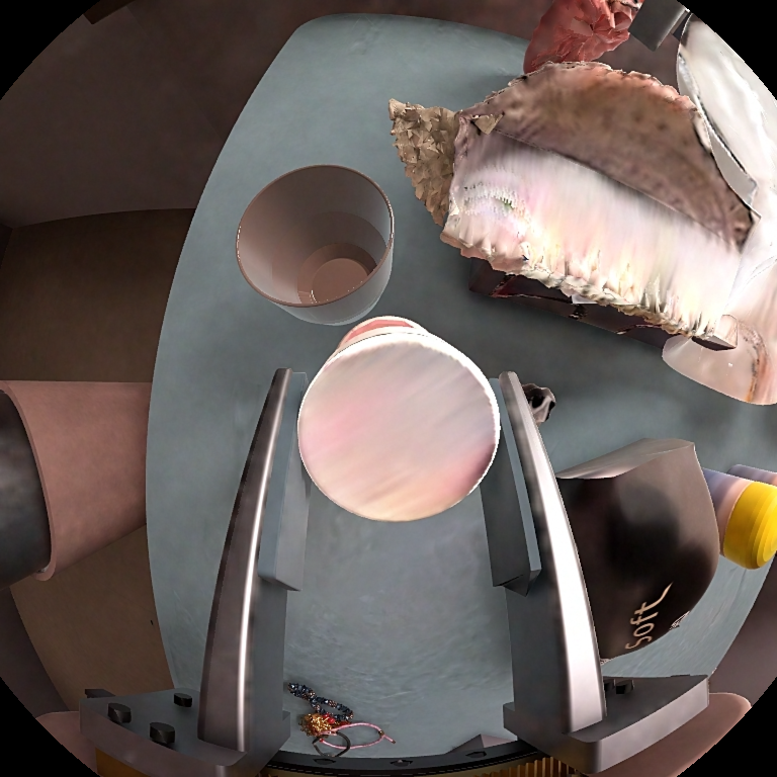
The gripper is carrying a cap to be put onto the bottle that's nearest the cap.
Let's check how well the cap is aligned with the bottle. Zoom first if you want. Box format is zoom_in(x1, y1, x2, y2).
zoom_in(270, 260, 560, 550)
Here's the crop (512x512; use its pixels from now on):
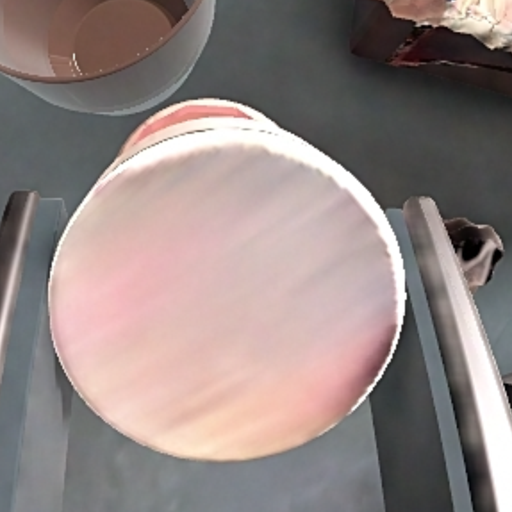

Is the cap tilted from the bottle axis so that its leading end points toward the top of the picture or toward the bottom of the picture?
Up

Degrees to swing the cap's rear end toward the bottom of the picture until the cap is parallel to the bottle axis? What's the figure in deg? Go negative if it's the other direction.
-16

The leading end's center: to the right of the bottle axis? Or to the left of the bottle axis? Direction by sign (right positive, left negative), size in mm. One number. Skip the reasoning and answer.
2

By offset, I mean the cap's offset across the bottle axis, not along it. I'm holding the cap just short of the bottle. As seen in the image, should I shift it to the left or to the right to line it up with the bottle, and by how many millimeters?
To the left, 2 mm

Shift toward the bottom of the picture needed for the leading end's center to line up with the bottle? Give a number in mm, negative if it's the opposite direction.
-11

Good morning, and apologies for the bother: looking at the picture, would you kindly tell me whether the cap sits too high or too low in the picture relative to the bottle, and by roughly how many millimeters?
Too low, by 11 mm

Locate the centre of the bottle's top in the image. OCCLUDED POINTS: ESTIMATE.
(207, 193)

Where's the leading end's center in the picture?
(220, 263)

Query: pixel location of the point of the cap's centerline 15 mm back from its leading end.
(228, 306)

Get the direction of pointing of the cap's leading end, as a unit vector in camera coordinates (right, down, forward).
[-0.04, -0.27, 0.96]

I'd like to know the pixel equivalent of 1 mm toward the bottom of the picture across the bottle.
5.3

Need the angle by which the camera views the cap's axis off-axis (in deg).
20°

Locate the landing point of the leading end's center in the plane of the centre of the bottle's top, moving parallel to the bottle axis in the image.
(219, 252)
